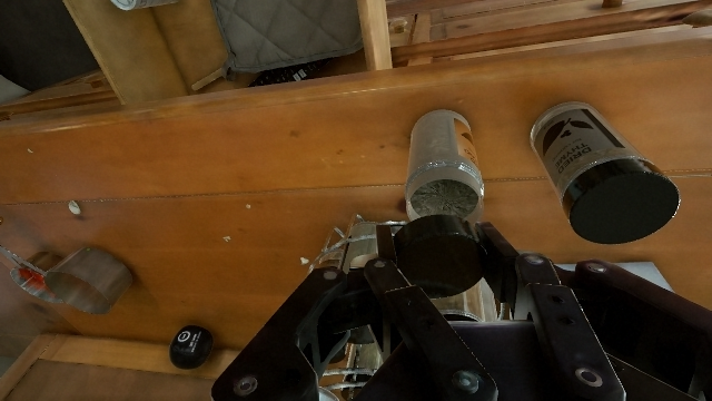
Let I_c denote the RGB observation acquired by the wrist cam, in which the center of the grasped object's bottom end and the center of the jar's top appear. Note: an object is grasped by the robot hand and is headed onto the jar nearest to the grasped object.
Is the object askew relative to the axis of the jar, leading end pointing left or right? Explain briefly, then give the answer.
Leading end at (434, 249)
10 mm back along its center line: (438, 264)
If it were straight, that would be at (434, 264)
The difference has a component of 3.7 px right
At about 2.23 px/mm, that's 3.7 / 2.23 = 1.7 mm
Its rear end leans asin(1.7 / 10) = 10° that way, so its leading end points left
So: left
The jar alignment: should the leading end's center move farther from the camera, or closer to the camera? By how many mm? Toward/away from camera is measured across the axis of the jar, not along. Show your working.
Leading end at (434, 249), jar at (444, 208)
Gap along the axis ≈ 26.0 mm
Pushed straight on, it lands at (433, 215)
Its miss has a component of 6.5 px farther from the camera
Scale that way ≈ 1.45 px/mm
Offset = 6.5 / 1.45 = 4.5 mm
So: 4.5 mm closer
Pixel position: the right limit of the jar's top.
(484, 207)
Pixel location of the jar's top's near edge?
(443, 177)
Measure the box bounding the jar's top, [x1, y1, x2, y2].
[406, 177, 483, 236]
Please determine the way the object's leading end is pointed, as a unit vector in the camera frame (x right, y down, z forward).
[0.01, -0.59, 0.81]
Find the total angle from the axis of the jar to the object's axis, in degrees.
10
